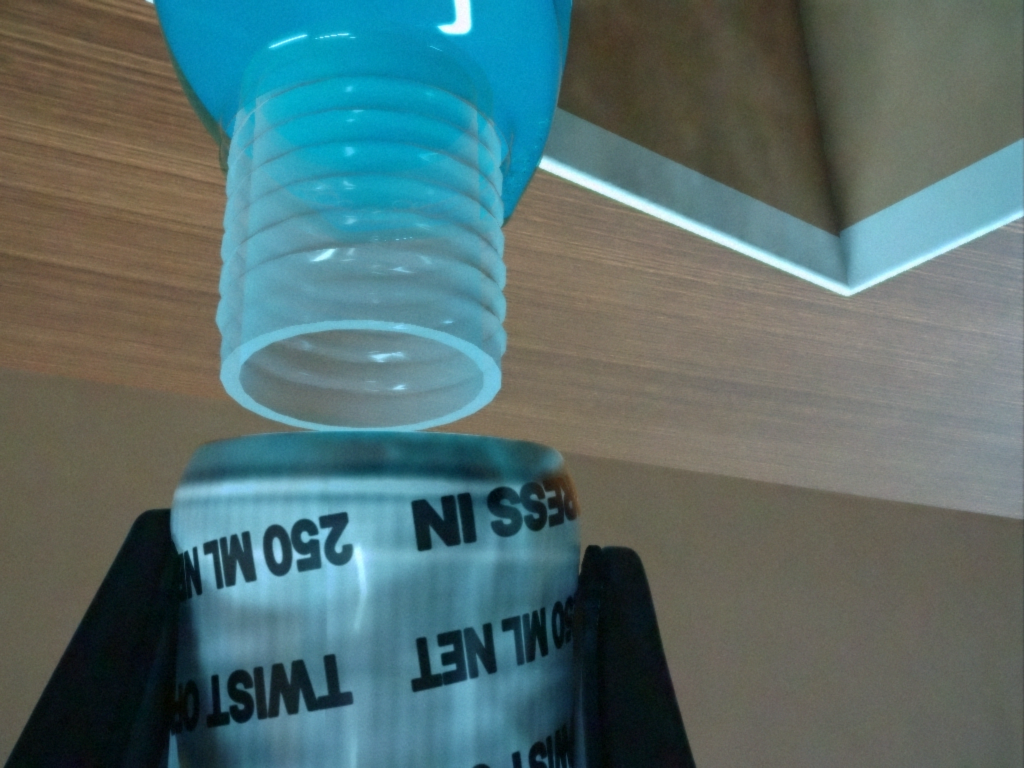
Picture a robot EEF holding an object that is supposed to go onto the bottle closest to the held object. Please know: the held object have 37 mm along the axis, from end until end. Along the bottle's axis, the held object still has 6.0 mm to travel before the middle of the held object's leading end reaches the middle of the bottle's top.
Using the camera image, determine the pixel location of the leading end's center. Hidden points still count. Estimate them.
(380, 450)

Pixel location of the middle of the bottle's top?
(362, 382)

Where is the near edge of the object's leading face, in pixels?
(382, 428)

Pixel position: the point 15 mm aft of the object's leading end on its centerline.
(377, 635)

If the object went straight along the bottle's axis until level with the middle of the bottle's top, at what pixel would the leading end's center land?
(381, 384)

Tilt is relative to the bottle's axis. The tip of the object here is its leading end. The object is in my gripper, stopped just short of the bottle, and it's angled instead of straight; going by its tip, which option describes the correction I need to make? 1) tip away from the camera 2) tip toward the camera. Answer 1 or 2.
1

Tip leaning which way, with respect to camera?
Toward the camera.

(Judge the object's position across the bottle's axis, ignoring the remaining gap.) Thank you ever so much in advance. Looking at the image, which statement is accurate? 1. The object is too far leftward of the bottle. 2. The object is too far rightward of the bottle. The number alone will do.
2

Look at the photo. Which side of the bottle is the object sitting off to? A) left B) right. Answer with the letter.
B

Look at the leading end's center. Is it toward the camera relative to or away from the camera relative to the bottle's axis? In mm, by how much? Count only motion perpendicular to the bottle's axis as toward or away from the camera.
Away, 0.3 mm
